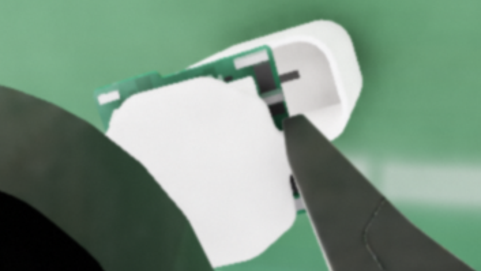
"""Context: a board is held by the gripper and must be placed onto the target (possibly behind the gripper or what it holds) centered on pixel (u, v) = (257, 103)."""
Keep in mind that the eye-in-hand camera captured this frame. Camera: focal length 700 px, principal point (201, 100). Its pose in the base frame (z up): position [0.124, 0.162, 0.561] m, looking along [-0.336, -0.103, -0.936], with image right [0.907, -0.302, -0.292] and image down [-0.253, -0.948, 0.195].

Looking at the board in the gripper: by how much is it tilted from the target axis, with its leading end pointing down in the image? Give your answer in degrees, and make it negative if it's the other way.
-7

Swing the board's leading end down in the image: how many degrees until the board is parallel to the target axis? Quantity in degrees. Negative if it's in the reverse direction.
+7

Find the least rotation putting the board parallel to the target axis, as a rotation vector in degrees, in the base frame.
[-10, -10, 0]

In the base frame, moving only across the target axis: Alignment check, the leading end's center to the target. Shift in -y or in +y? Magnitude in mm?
+y, 2 mm

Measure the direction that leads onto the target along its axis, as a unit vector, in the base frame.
[0.00, 0.00, -1.00]

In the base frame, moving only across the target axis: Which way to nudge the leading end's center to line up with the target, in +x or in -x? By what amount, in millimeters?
+x, 3 mm

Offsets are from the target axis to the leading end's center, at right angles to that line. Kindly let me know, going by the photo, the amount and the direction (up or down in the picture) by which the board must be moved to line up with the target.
Up, 3 mm

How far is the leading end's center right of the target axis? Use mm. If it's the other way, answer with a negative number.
-2

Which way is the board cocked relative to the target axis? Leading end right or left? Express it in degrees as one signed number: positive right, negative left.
-13

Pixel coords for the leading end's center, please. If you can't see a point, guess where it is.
(206, 155)

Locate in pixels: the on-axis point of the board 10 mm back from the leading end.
(203, 176)

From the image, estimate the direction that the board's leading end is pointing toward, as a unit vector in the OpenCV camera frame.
[0.07, -0.31, 0.95]

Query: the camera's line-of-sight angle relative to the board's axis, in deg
23°

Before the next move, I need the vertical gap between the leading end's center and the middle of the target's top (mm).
37 mm

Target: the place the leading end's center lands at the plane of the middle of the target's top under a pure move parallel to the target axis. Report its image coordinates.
(249, 115)

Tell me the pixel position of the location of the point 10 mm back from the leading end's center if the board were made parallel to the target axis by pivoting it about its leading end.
(191, 169)

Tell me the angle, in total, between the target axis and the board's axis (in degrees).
14°
